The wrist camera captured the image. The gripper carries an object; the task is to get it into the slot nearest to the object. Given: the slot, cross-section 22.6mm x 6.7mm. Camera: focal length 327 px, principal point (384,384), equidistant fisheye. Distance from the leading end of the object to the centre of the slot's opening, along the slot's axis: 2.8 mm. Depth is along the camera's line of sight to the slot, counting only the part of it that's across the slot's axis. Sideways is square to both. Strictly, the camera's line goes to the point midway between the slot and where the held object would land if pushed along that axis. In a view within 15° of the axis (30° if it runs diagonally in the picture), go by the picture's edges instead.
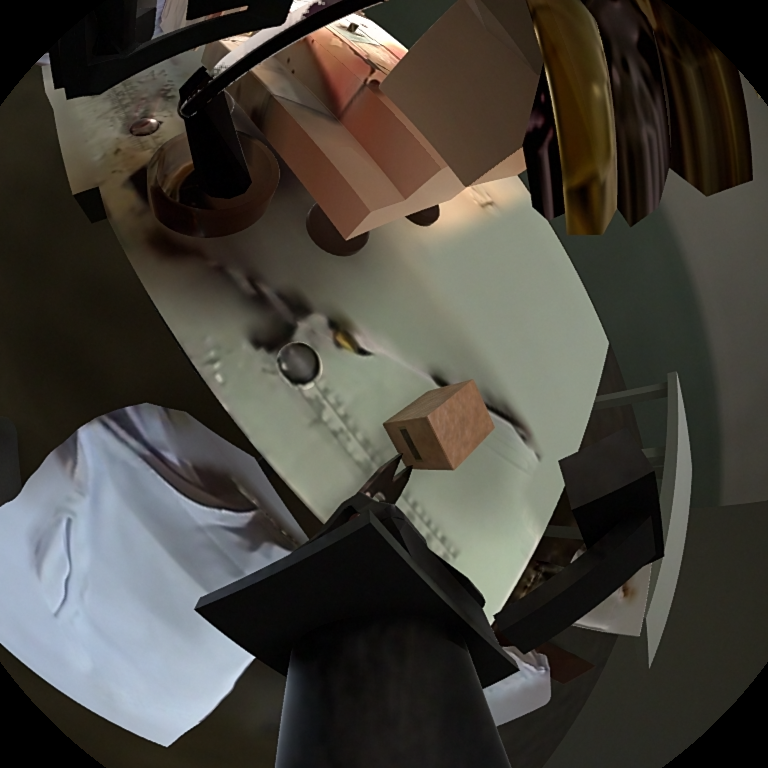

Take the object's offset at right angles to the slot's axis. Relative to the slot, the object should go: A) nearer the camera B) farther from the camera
A

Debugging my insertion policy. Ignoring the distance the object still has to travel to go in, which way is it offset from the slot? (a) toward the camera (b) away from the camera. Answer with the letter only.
b

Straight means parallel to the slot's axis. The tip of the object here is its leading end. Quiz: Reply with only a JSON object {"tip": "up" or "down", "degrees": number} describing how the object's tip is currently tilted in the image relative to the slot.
{"tip": "up", "degrees": 12}

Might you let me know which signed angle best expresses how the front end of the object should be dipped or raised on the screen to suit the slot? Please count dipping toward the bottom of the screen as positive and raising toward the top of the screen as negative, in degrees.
+12°

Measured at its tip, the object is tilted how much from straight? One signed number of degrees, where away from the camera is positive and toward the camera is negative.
+3°

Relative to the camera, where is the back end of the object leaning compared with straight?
Toward the camera
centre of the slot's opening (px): (410,444)
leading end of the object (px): (405,459)
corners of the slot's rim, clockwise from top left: (399,429), (405,428), (422,459), (415,459)
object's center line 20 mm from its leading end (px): (389,481)
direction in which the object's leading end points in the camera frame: [0.54, -0.55, 0.64]
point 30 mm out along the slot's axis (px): (376,472)
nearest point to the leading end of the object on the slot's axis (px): (407,447)
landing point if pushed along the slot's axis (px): (408,457)
